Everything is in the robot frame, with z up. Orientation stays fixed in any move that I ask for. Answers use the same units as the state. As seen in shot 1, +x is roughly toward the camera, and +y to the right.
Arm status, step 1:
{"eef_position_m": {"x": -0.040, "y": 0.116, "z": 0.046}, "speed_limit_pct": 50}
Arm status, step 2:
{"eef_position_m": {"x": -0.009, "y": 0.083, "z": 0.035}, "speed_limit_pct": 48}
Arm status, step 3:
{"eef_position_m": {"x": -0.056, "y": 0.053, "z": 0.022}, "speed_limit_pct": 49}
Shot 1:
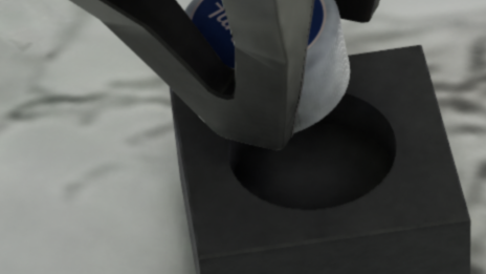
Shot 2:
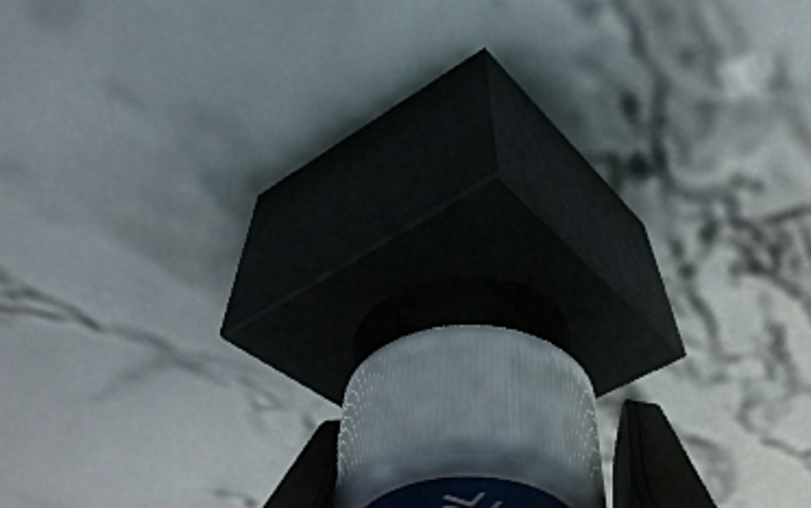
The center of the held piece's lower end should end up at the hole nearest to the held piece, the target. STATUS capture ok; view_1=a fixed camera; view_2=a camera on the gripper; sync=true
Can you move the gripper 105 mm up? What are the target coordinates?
{"x": -0.056, "y": 0.053, "z": 0.127}

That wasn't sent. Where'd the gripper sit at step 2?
{"x": -0.009, "y": 0.083, "z": 0.035}

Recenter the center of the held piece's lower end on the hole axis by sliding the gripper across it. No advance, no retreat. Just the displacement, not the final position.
{"x": 0.005, "y": 0.007, "z": 0.000}
